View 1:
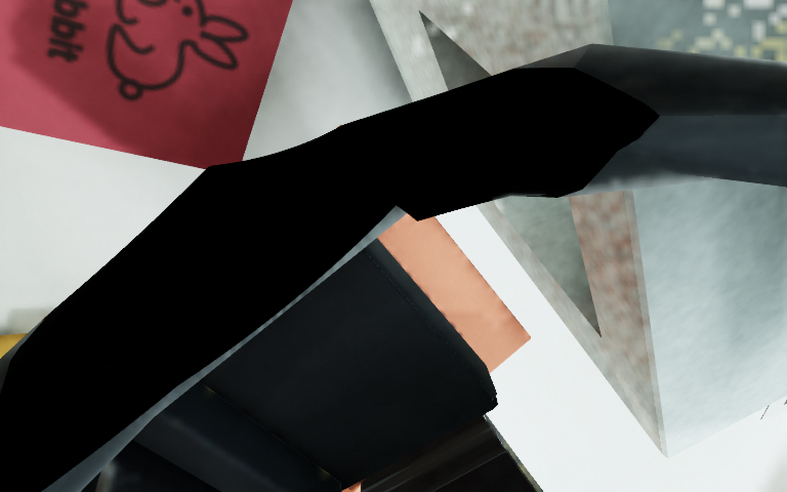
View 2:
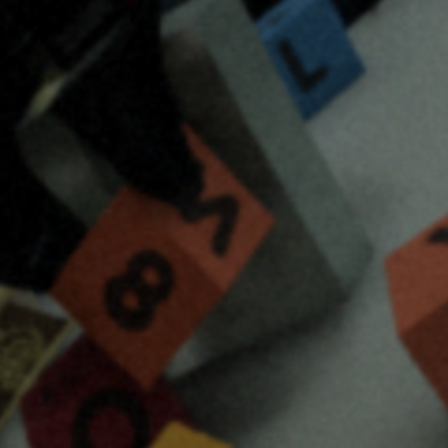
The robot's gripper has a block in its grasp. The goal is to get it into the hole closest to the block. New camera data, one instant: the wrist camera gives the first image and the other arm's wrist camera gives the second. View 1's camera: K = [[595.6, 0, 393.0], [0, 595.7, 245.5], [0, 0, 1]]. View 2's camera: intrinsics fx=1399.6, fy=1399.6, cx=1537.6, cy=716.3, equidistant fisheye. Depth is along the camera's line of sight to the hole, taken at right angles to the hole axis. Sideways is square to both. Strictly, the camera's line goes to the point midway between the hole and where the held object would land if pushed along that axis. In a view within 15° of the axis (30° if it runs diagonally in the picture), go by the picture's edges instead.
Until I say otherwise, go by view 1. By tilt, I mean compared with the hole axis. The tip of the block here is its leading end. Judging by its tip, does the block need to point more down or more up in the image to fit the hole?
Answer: down

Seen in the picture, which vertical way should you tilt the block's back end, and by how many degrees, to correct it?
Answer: Up, 12°

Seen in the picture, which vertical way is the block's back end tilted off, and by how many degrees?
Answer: Down, 12°

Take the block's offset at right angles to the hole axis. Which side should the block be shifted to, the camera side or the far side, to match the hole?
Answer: The camera side, 23.8 mm.

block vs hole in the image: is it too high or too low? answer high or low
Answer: low

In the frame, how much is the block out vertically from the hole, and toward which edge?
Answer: 0.9 mm, toward the bottom edge
